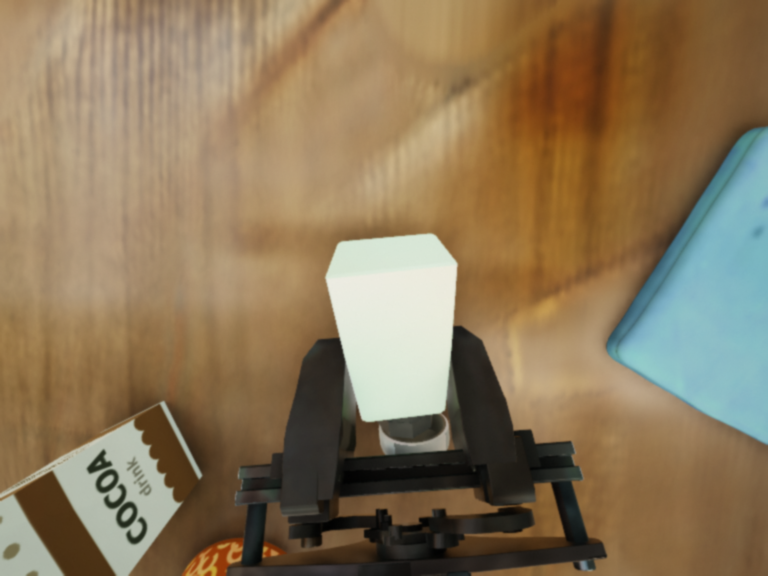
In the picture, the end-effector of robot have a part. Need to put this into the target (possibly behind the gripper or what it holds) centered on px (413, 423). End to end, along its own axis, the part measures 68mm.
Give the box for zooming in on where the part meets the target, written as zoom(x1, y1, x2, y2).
zoom(240, 180, 560, 500)
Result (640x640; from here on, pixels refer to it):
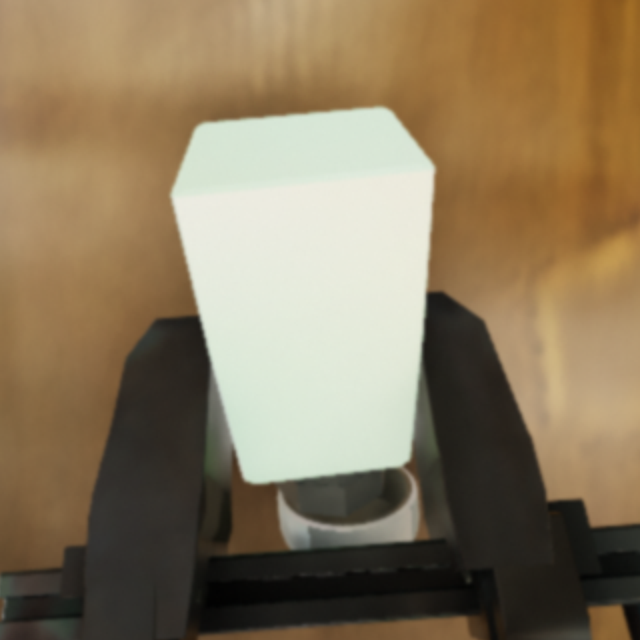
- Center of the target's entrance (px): [346, 486]
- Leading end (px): [330, 472]
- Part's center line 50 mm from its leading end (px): [312, 244]
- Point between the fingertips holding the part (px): [312, 318]
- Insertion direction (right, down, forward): [0.09, 0.99, 0.15]
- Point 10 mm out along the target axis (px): [343, 439]
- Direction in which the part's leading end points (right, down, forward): [0.09, 0.91, 0.40]
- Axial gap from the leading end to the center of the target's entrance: 3.4 mm
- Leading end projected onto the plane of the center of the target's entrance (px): [331, 488]
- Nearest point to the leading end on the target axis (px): [345, 470]
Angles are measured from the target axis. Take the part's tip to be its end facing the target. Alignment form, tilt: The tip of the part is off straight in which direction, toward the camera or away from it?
The tip is off straight by 15° away from the camera.
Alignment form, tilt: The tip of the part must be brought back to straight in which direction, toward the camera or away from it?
The tip must be brought back 15° toward the camera.
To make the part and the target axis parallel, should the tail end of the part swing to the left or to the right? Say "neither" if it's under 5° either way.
neither
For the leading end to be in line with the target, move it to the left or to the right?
Right
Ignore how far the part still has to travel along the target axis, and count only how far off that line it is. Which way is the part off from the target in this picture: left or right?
left
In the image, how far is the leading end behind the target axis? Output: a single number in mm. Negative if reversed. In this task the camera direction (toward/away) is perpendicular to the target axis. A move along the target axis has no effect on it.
-0.4
